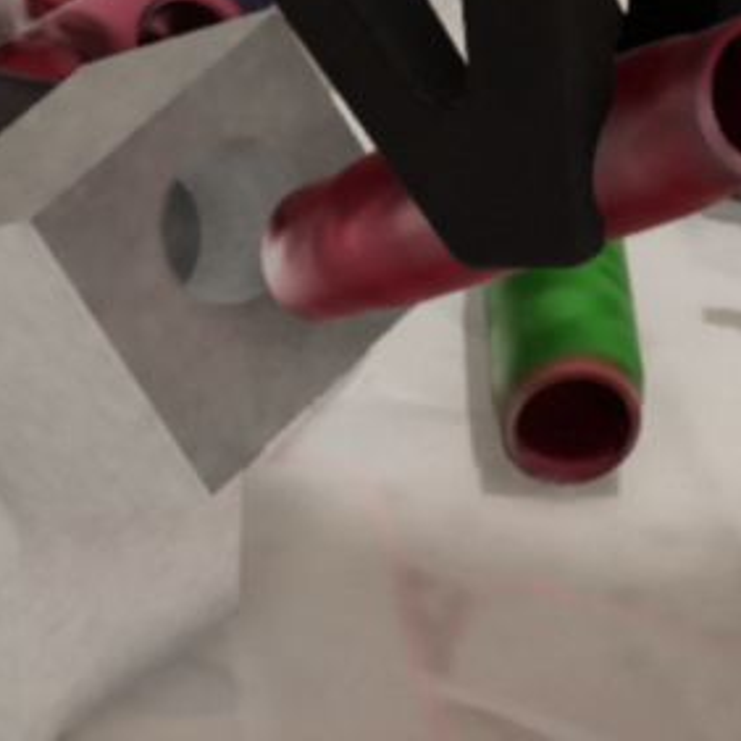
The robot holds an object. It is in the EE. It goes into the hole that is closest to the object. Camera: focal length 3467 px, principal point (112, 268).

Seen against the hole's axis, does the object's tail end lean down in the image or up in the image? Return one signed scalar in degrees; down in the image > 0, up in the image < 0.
-5.3
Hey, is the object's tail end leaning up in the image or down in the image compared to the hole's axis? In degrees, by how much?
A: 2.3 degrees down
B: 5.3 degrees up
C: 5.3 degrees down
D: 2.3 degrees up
B
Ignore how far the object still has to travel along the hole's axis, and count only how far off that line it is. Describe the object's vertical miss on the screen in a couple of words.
Too far down
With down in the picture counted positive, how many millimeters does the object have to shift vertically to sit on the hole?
-5 mm
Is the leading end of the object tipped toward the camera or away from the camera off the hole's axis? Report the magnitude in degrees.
2.0 degrees toward
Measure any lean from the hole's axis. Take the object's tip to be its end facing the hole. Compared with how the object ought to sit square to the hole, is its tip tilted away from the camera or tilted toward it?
Toward it
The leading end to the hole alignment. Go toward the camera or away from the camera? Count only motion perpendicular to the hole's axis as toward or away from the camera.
Toward
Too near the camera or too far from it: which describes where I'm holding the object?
Too far from it.
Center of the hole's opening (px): (234, 219)
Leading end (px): (322, 252)
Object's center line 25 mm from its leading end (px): (499, 189)
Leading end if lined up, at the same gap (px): (268, 211)
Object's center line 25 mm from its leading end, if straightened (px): (498, 217)
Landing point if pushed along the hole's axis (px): (288, 259)
